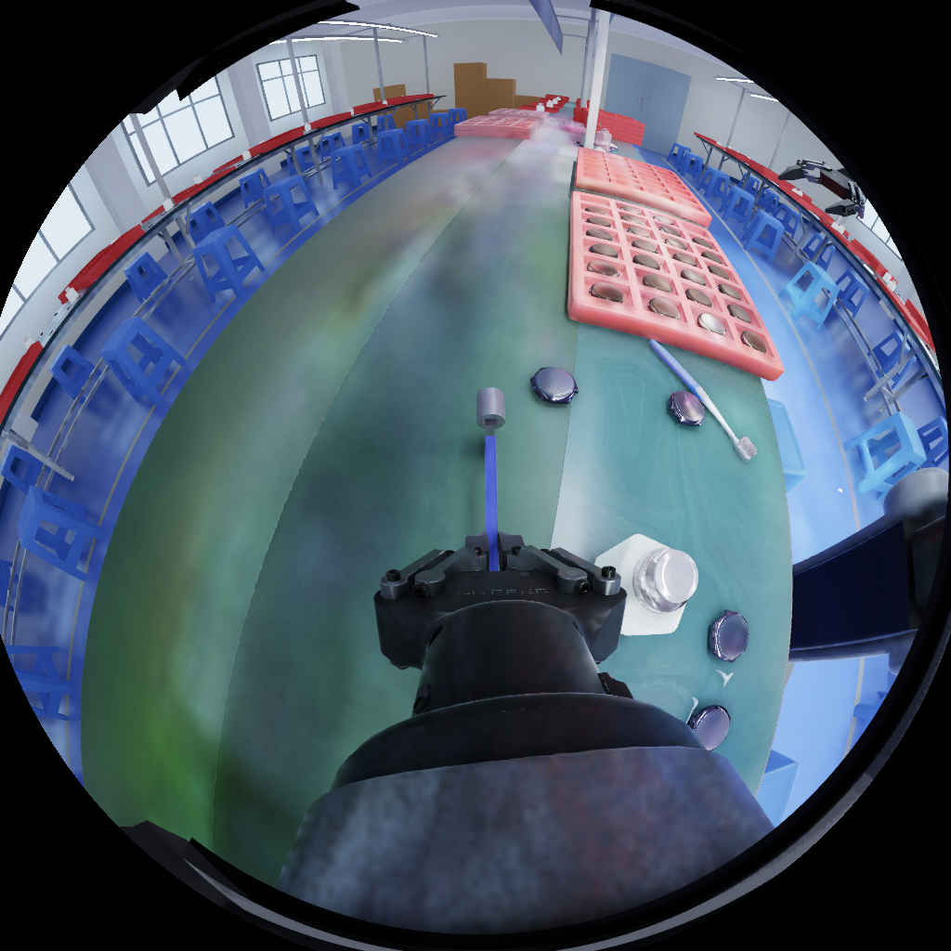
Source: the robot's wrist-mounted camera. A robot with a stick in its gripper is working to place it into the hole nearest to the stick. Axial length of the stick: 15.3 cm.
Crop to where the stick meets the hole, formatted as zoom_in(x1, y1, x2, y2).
zoom_in(440, 380, 540, 480)
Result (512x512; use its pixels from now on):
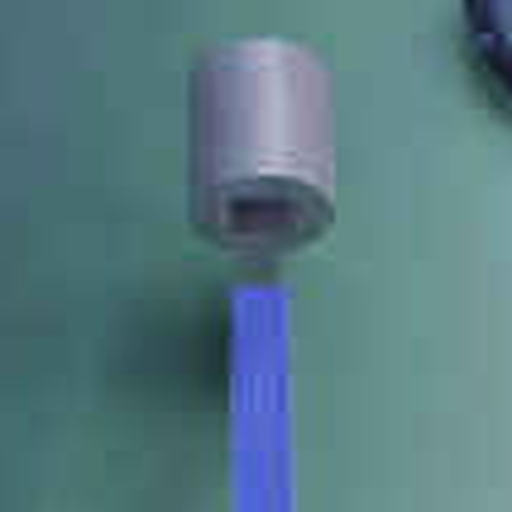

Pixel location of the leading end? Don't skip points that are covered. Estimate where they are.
[258, 287]

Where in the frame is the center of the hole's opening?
[261, 215]

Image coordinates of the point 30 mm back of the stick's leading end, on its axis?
[261, 470]

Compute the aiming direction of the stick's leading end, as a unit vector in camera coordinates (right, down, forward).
[0.00, -0.91, 0.42]

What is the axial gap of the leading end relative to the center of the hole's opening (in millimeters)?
13.1 mm

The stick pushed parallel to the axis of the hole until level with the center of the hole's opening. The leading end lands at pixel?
[257, 214]

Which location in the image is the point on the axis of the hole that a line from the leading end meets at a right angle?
[262, 289]
